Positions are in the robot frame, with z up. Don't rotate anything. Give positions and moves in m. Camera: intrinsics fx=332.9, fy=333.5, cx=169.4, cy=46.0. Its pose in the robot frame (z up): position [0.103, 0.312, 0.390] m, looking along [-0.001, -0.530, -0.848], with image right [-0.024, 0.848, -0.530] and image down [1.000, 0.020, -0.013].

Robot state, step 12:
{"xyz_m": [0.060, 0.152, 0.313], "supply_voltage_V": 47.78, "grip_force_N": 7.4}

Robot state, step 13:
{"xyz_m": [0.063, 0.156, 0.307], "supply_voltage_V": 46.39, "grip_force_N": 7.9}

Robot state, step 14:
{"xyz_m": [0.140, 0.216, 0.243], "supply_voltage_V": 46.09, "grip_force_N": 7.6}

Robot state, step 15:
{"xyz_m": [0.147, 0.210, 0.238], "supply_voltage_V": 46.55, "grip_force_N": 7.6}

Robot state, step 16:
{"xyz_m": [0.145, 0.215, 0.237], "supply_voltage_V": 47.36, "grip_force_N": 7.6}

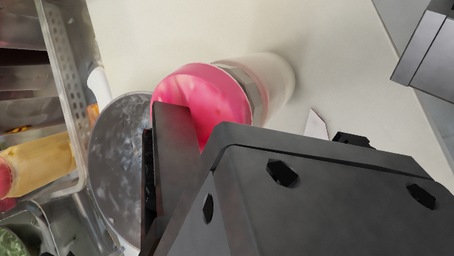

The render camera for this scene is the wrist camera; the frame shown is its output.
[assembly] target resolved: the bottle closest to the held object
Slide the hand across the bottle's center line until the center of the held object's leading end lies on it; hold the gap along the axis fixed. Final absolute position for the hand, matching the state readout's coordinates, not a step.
[0.144, 0.215, 0.237]
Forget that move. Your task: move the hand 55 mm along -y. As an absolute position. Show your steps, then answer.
Now at [0.145, 0.215, 0.237]
Move by [0.000, -0.055, 0.000]
x: 0.145 + 0.000 = 0.145
y: 0.215 - 0.055 = 0.160
z: 0.237 + 0.000 = 0.237
=> [0.145, 0.160, 0.237]
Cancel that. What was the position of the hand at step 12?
[0.060, 0.152, 0.313]
